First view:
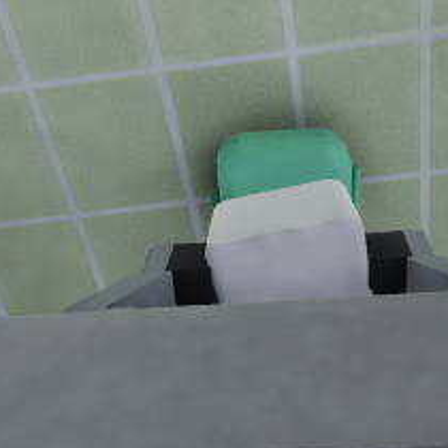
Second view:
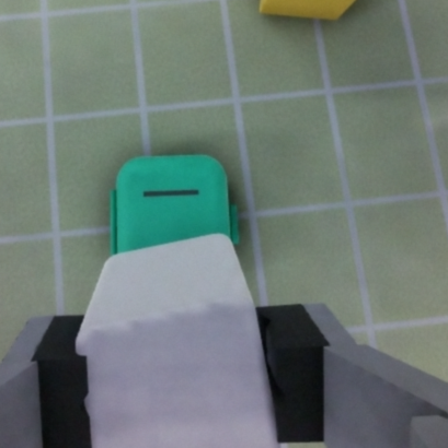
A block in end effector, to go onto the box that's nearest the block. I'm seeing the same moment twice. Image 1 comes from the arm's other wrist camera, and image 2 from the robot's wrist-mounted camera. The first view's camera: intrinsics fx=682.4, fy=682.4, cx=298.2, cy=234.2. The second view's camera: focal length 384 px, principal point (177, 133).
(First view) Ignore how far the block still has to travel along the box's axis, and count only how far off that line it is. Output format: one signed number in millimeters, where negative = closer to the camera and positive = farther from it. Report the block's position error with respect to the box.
-16.0
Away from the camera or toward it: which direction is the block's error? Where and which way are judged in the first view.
Toward the camera.
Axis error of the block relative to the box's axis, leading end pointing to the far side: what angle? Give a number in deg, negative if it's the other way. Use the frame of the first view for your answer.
11
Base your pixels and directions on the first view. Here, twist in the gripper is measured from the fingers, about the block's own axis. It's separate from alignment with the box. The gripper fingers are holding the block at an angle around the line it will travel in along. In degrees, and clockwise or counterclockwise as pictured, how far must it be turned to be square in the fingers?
9 degrees, clockwise
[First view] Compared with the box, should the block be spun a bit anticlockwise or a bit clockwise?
clockwise
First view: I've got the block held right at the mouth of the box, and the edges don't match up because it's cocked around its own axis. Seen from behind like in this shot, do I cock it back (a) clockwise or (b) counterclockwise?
a
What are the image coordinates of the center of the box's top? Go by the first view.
(289, 222)
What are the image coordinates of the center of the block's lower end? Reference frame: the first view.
(289, 245)
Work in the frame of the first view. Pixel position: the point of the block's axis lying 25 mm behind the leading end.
(291, 295)
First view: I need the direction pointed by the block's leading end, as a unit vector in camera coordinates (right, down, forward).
[-0.03, -0.43, 0.90]
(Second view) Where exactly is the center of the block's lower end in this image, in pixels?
(176, 304)
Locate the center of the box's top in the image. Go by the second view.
(172, 229)
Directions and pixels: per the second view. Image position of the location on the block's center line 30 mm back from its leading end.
(183, 384)
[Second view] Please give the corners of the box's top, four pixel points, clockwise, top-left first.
(120, 164), (219, 160), (228, 298), (122, 302)
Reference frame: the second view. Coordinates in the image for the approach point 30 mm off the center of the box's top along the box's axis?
(171, 238)
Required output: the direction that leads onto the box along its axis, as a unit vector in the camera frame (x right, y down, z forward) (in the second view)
[0.00, 0.17, 0.99]
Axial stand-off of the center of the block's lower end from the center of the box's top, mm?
32.3 mm
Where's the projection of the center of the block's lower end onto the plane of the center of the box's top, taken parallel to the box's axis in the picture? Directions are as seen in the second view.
(176, 278)
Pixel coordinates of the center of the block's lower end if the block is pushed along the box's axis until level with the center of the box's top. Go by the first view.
(284, 178)
